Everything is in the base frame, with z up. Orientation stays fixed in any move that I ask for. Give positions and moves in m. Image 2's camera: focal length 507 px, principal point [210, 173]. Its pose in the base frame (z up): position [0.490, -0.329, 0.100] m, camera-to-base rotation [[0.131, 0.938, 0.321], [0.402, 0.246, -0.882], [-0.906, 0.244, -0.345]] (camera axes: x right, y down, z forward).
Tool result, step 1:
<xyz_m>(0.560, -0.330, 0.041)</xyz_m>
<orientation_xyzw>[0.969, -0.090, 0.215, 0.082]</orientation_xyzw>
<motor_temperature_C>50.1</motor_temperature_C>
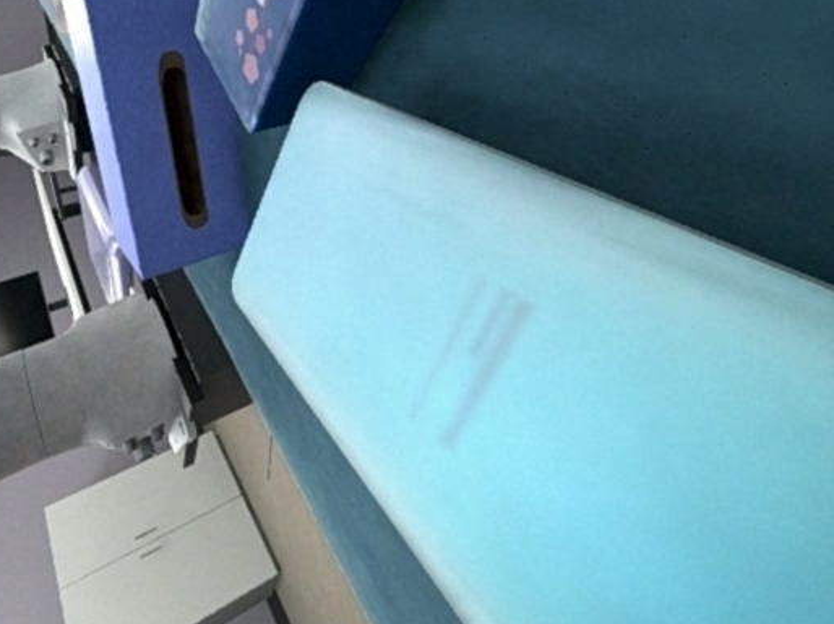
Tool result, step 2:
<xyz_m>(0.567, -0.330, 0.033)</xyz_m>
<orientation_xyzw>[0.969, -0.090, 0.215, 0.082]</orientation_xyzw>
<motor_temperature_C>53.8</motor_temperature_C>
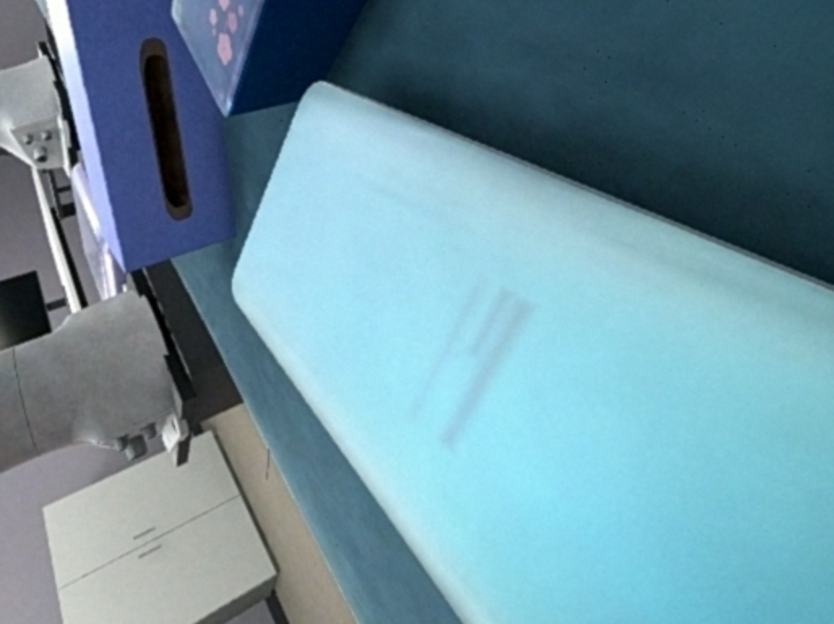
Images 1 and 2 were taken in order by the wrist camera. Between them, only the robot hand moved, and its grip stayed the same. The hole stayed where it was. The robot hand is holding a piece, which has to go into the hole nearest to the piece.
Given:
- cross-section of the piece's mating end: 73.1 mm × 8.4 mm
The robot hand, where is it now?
(0.567, -0.330, 0.033)
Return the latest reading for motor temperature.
53.8 C
